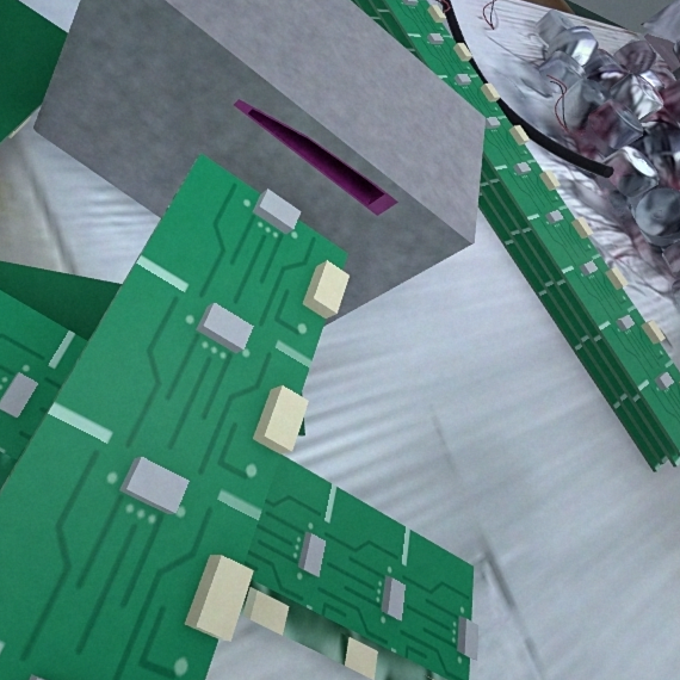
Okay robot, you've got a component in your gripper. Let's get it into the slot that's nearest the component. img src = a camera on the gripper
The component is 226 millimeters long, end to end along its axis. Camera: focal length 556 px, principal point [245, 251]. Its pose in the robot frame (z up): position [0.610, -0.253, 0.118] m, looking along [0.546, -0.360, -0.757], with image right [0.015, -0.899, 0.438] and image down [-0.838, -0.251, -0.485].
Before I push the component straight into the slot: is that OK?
No. Tilt the component's tail end 7° nearer to the camera, pivoting on its leading end. Move the component 3.0 mm to the right and 6.4 mm further from the camera. Then push it straight in.

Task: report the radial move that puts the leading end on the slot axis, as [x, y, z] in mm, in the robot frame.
[-1.5, -4.1, -5.5]

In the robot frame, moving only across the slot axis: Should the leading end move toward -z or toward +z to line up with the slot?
-z
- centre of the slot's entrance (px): [317, 154]
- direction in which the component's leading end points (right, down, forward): [0.35, -0.77, 0.53]
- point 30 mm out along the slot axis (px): [274, 259]
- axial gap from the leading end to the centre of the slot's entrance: 23.8 mm
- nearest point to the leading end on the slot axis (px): [284, 234]
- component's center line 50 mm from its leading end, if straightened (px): [148, 498]
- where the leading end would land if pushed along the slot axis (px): [313, 124]
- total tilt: 7°
